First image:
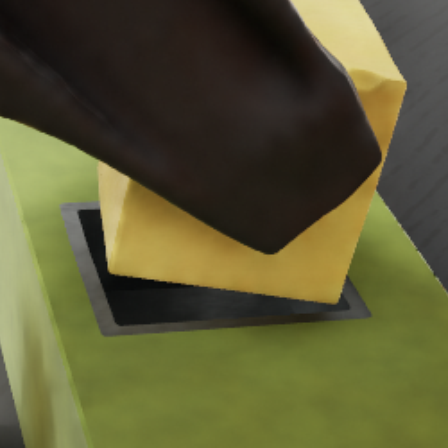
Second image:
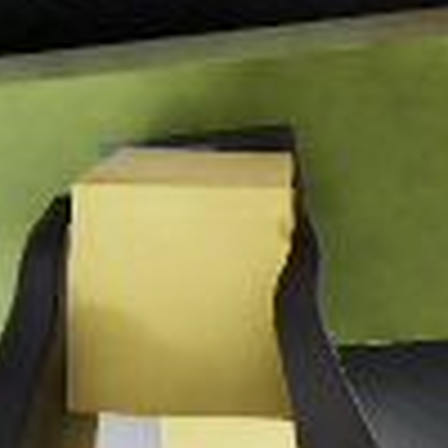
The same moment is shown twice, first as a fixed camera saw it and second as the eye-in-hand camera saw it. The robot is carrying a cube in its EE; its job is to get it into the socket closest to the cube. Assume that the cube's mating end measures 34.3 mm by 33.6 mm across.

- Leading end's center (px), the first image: (212, 235)
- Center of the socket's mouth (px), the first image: (208, 259)
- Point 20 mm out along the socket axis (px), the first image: (218, 134)
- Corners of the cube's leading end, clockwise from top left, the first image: (94, 166), (302, 200), (339, 309), (107, 274)
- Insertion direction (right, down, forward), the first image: [-0.09, 0.84, 0.54]
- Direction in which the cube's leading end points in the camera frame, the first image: [-0.24, 0.83, 0.51]
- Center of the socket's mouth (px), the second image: (207, 230)
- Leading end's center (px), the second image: (206, 237)
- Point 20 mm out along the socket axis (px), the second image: (195, 278)
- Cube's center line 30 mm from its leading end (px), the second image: (185, 291)
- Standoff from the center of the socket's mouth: 0.0041 m
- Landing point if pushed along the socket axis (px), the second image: (208, 229)
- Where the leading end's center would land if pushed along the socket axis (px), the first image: (210, 259)

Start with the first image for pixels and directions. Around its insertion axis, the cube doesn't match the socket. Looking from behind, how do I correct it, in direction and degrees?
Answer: Counter-clockwise by 7.2°

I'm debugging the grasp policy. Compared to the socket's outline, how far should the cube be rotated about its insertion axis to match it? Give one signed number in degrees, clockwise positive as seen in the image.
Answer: -7.2°

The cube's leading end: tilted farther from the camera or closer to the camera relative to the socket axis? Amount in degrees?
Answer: Closer, 1.6°

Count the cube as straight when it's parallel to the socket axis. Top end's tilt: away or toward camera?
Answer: away

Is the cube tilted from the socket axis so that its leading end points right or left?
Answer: Left
